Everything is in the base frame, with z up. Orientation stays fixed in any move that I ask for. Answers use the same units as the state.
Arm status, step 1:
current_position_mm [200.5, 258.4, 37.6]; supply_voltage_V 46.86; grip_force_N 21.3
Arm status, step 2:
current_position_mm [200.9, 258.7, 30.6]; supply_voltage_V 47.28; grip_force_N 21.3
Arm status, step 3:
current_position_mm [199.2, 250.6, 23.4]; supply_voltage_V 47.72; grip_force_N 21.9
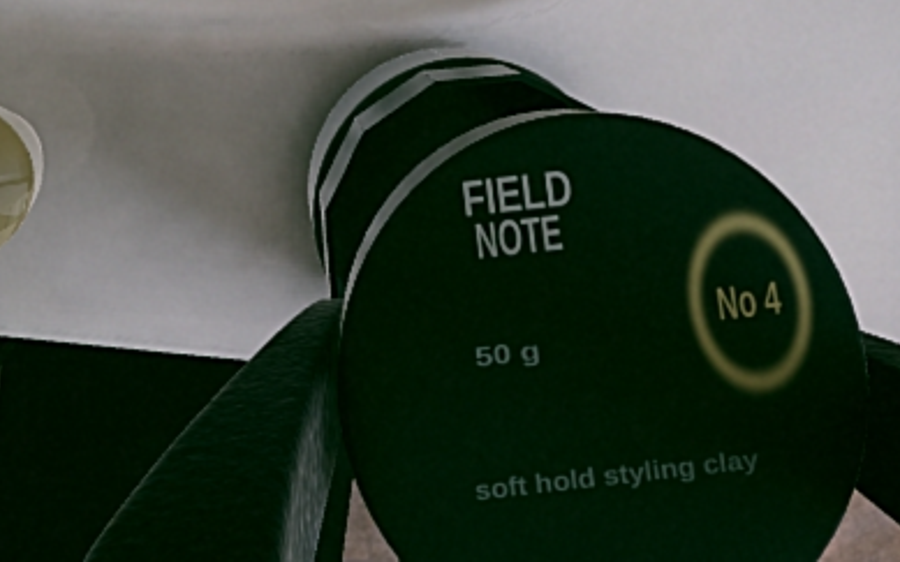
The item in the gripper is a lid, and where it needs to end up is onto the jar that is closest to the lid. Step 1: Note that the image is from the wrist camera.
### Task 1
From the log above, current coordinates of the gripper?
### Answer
[199.2, 250.6, 23.4]

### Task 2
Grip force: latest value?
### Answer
21.9 N

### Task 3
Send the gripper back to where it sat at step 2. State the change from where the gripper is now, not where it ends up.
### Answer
[1.7, 8.1, 7.2]
